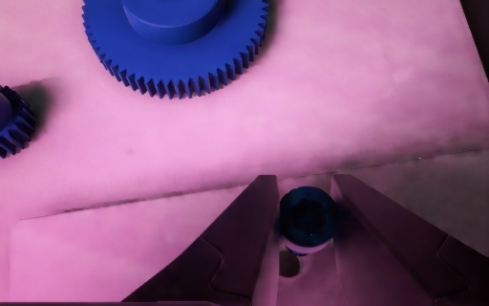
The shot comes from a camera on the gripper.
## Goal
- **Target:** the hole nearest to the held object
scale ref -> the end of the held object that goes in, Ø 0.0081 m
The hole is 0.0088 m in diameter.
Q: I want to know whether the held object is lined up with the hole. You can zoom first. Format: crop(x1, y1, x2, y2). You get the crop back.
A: crop(250, 186, 370, 306)
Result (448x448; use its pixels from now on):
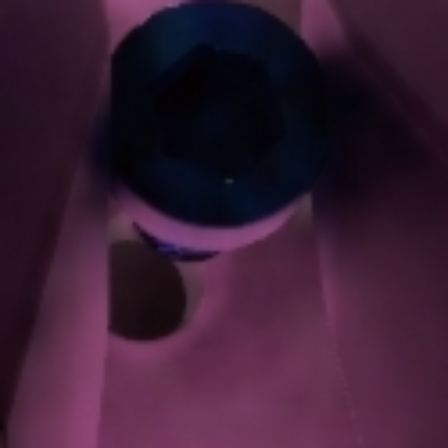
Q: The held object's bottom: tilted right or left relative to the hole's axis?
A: right
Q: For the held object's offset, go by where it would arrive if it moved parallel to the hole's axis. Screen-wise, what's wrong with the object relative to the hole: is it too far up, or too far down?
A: It's too far up on the screen.
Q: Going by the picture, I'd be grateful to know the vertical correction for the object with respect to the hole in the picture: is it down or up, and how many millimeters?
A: Down, 4 mm
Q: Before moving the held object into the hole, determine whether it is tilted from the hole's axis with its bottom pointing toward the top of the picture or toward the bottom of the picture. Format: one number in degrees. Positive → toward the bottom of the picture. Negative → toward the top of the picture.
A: 1
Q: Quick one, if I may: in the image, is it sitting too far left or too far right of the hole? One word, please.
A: right
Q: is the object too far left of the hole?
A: no
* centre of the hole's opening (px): (141, 276)
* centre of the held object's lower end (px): (186, 201)
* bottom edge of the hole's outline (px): (143, 340)
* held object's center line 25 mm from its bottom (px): (211, 122)
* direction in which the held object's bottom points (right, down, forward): [0.05, 0.34, 0.94]
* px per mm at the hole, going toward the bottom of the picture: 14.1
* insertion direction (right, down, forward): [0.01, 0.33, 0.94]
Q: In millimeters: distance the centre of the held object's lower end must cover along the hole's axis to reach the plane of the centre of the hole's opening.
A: Can't tell exactly when looking along the axis: roughly 6 to 21 mm. A look from the side would help.
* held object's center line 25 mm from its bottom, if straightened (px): (228, 128)
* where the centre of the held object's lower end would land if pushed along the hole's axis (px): (175, 222)
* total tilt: 2°
